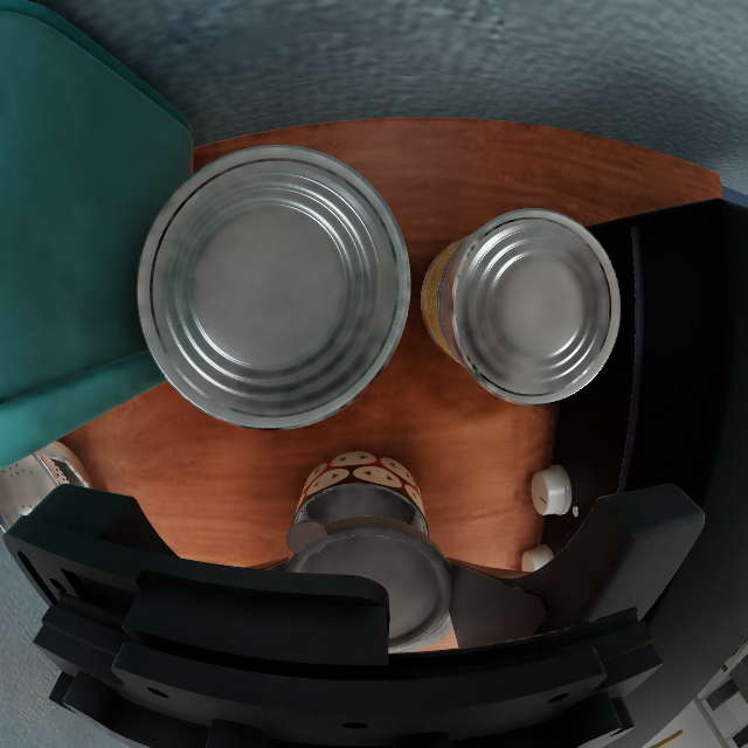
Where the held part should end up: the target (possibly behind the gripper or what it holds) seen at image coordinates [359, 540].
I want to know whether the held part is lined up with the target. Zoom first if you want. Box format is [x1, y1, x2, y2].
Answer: [220, 390, 520, 690]
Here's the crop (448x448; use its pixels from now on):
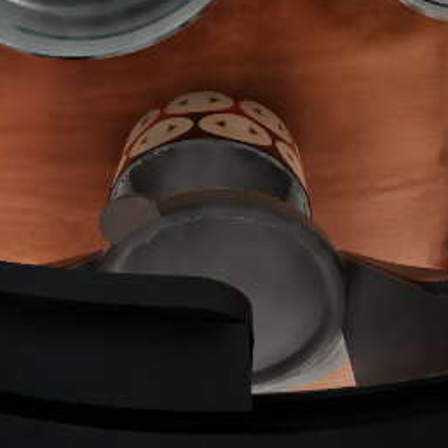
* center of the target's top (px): (208, 224)
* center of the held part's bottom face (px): (220, 292)
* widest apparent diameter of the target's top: 205 px
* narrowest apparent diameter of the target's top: 156 px
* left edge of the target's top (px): (105, 218)
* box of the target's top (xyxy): [106, 136, 312, 294]
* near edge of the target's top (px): (210, 136)
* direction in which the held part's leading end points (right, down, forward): [0.00, -0.06, 1.00]
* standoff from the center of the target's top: 24.4 mm
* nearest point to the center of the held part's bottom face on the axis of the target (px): (206, 279)
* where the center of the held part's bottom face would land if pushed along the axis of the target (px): (221, 236)

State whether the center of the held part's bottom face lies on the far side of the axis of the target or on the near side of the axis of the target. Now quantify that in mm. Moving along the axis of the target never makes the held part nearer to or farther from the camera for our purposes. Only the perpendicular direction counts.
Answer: 4.9 mm to the far side

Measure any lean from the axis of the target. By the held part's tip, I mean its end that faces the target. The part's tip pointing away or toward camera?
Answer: away

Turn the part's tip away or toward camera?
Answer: toward
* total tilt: 9 degrees
